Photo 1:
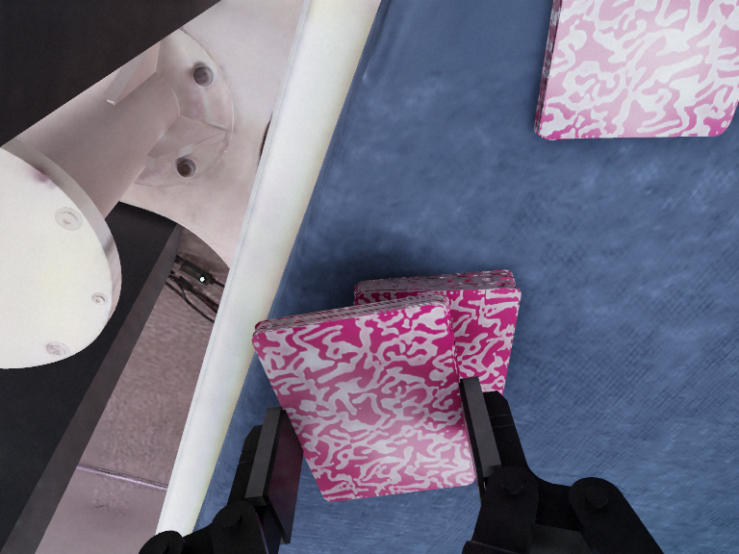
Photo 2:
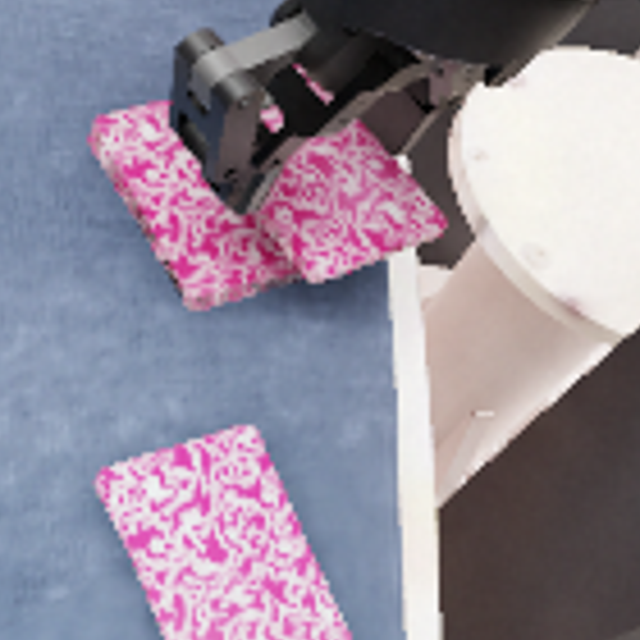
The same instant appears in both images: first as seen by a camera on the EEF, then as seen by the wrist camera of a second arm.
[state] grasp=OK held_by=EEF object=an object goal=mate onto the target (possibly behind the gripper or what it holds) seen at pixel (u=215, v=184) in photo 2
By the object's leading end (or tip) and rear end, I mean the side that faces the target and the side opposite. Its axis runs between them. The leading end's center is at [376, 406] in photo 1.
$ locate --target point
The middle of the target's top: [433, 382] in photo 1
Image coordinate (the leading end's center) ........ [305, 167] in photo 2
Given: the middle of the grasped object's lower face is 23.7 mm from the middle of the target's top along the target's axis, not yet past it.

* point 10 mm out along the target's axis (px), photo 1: [437, 401]
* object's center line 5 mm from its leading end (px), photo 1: [376, 418]
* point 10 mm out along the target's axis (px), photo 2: [219, 170]
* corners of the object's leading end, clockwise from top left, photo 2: [161, 109], [297, 61], [446, 234], [313, 288]
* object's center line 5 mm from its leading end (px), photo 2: [309, 160]
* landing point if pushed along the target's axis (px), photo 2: [292, 200]
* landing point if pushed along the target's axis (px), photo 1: [372, 358]
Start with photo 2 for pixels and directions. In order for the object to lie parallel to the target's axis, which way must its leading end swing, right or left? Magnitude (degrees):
right, 1.9°
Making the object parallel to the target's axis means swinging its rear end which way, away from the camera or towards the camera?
towards
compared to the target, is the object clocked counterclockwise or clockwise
counterclockwise
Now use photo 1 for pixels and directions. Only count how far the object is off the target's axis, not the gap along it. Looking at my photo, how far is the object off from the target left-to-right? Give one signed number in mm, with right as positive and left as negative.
-21.6 mm
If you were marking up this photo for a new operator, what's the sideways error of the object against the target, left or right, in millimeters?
Left, 21.6 mm
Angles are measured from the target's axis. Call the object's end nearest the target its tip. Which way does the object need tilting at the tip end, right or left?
Left
